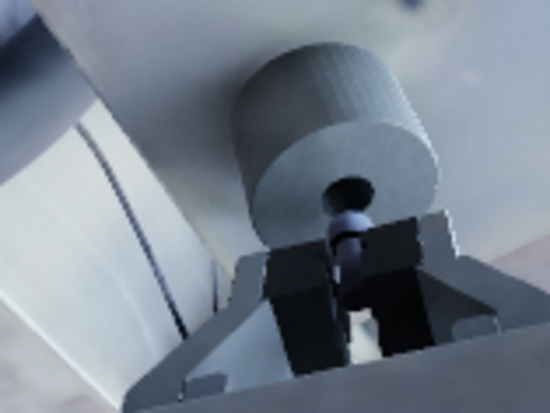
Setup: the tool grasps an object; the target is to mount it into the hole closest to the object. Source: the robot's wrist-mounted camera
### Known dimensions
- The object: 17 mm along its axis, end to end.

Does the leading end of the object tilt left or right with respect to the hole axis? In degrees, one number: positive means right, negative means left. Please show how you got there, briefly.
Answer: Leading end at [350, 230]
10 mm back along its center line: [353, 270]
If it were straight, that would be at [365, 273]
The difference has a component of 10.6 px left
At about 6.18 px/mm, that's 10.6 / 6.18 = 1.7 mm
Its tail end leans asin(1.7 / 10) = 10° that way, so its leading end points right
Answer: 10
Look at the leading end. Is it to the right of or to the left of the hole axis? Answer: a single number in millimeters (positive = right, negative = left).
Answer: -1.5
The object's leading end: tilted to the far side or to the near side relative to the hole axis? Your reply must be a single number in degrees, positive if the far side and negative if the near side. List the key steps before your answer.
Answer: Leading end at [350, 230]
10 mm back along its center line: [353, 270]
If it were straight, that would be at [365, 273]
The difference has a component of 6.2 px to the near side
At about 4.13 px/mm, that's 6.2 / 4.13 = 1.5 mm
Its tail end leans asin(1.5 / 10) = 9° that way, so its leading end points to the far side
Answer: 9
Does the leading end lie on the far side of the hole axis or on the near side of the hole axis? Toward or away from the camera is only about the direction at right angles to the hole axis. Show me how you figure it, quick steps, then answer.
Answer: Leading end at [350, 230], hole at [347, 197]
Gap along the axis ≈ 4.6 mm
Pushed straight in, it lands at [343, 211]
Its miss has a component of 11.6 px to the far side
Scale that way ≈ 4.07 px/mm
Offset = 11.6 / 4.07 = 2.9 mm
Answer: Far side
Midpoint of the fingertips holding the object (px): [354, 266]
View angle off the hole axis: 45°
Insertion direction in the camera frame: [-0.25, -0.52, 0.82]
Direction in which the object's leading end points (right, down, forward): [-0.04, -0.45, 0.89]
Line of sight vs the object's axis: 40°
